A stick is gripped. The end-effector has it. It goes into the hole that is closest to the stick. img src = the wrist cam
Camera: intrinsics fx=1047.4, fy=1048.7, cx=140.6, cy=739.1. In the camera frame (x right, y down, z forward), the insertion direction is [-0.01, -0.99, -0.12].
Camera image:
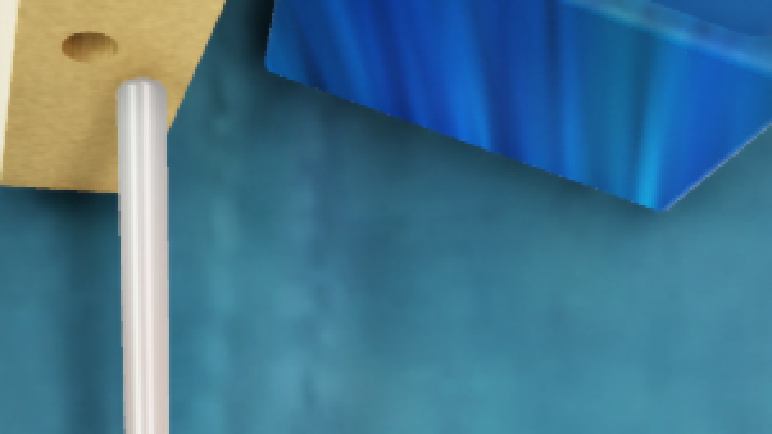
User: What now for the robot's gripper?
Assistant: Tilt the stick's back end 8° toward the viewer, pivoting on its leading end. Move the stick 6.0 mm to the left and 3.9 mm toward the viewer. Then push it straight in.
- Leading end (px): [141, 84]
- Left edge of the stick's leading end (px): [116, 84]
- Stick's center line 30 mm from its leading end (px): [145, 352]
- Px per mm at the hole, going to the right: 8.7
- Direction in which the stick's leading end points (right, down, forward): [-0.02, -0.97, -0.25]
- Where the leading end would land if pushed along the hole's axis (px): [141, 65]
